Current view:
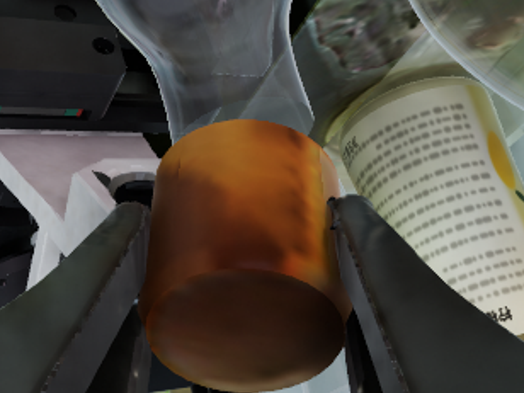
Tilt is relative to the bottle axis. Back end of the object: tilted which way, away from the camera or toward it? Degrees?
Toward the camera, 22°
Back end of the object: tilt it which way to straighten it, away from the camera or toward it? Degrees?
Away from the camera, 22°
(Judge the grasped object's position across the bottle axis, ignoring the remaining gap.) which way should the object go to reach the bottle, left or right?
right
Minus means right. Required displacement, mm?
-2.2 mm
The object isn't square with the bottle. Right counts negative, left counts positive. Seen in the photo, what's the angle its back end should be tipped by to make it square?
-11°
